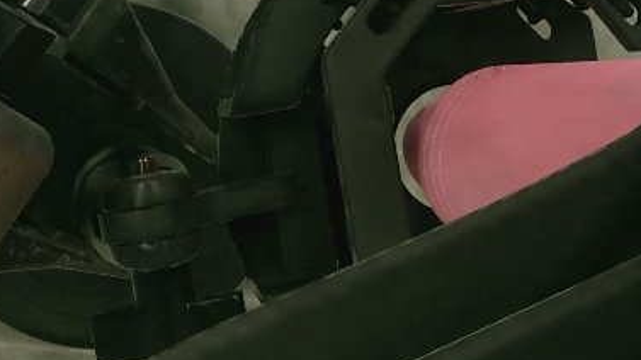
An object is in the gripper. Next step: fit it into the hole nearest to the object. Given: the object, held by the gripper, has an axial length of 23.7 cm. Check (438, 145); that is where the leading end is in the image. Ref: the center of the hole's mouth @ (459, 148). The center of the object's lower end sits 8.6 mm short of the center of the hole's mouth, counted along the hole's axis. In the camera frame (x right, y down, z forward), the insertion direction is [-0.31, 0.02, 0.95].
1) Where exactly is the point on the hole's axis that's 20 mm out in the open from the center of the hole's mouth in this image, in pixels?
(490, 152)

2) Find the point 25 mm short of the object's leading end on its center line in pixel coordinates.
(480, 152)

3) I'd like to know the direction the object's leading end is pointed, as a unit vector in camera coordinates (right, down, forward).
[-0.32, 0.00, 0.95]

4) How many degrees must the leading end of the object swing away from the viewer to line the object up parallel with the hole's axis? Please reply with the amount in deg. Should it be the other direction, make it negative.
1

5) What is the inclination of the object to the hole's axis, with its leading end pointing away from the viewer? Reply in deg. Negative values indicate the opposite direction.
-1

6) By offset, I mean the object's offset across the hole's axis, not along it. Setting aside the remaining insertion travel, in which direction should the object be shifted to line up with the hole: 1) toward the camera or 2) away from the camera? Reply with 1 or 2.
2

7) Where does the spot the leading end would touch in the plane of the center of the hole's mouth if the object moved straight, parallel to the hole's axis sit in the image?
(426, 143)

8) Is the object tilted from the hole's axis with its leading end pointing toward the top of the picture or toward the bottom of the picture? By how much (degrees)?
1° up

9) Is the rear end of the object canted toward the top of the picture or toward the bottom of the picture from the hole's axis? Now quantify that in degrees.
1° down
